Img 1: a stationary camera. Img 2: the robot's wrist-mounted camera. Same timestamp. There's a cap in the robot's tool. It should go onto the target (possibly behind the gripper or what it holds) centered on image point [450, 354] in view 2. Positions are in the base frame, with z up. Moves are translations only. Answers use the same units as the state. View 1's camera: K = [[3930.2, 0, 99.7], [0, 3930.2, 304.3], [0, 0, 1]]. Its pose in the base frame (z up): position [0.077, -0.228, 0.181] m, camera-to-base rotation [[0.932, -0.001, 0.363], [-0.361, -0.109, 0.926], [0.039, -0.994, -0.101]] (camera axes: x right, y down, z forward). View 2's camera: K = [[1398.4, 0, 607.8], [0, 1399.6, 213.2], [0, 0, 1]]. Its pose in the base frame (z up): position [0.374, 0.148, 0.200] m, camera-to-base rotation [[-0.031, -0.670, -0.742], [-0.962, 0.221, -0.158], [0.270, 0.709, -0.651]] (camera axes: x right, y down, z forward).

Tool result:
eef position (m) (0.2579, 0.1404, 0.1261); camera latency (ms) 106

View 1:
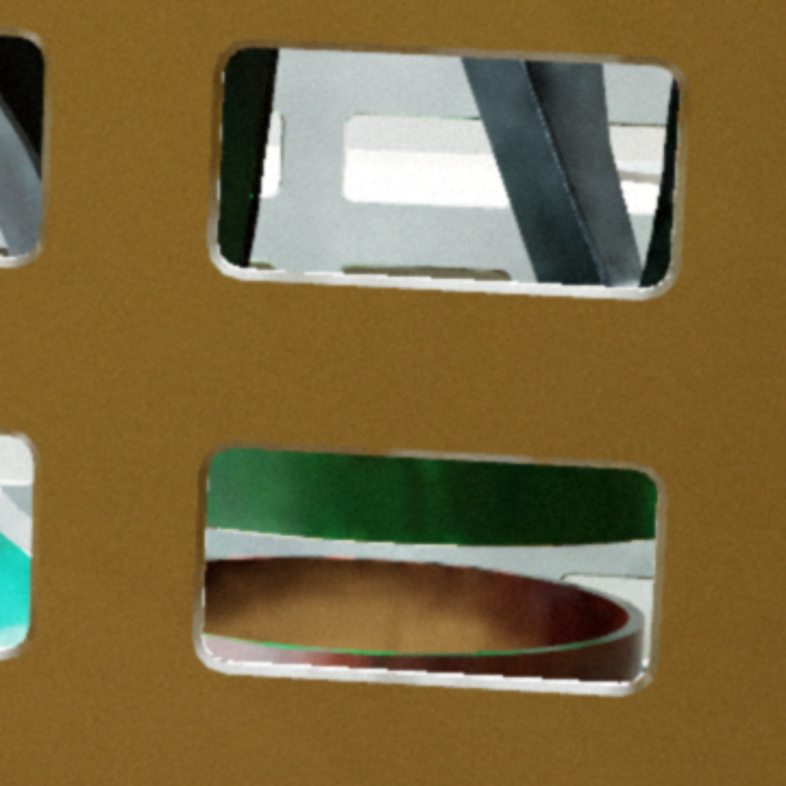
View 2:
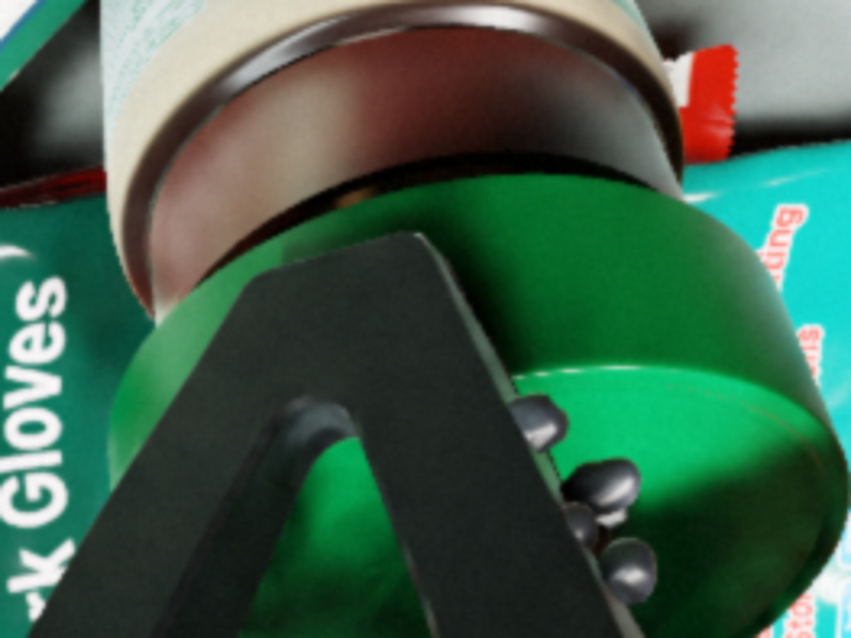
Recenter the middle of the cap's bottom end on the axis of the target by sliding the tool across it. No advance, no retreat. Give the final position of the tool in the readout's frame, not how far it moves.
(0.2544, 0.1402, 0.1261)
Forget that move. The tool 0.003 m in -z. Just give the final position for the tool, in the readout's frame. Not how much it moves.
(0.2579, 0.1404, 0.1231)
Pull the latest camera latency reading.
106 ms
